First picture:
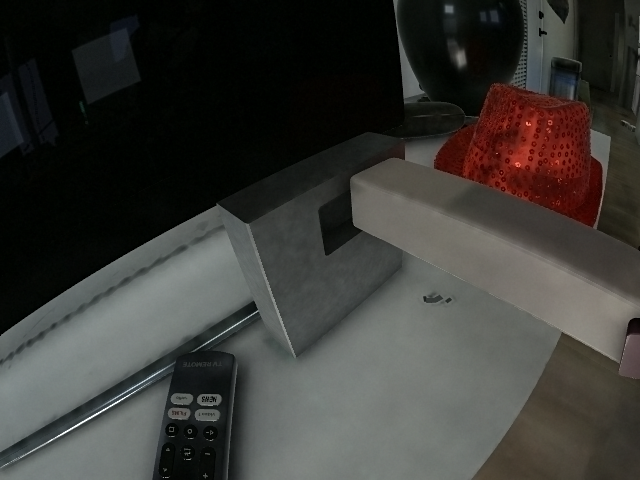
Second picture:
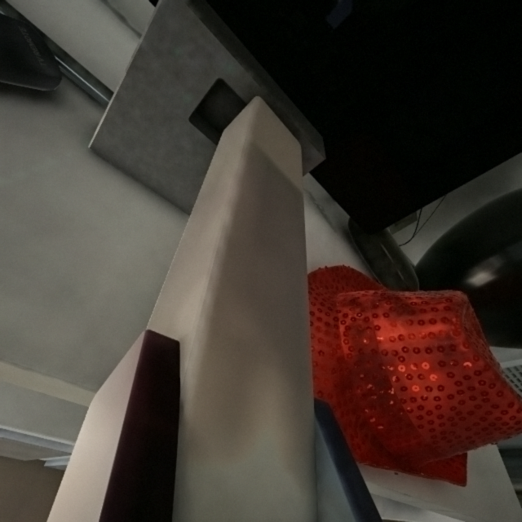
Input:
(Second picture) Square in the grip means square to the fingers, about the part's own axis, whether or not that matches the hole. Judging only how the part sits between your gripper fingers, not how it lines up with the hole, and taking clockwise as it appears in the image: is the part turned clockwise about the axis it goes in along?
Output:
Yes
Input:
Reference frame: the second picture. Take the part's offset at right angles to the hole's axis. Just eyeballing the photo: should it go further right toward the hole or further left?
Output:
It should go further left.
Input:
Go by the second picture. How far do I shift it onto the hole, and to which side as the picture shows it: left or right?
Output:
17.6 mm to the left
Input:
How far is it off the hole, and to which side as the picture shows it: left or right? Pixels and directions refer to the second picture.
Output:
17.6 mm to the right
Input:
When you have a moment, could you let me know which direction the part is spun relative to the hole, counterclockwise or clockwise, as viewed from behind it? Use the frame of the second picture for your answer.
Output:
Clockwise
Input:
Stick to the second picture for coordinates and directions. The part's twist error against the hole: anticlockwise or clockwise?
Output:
The twist error is clockwise.
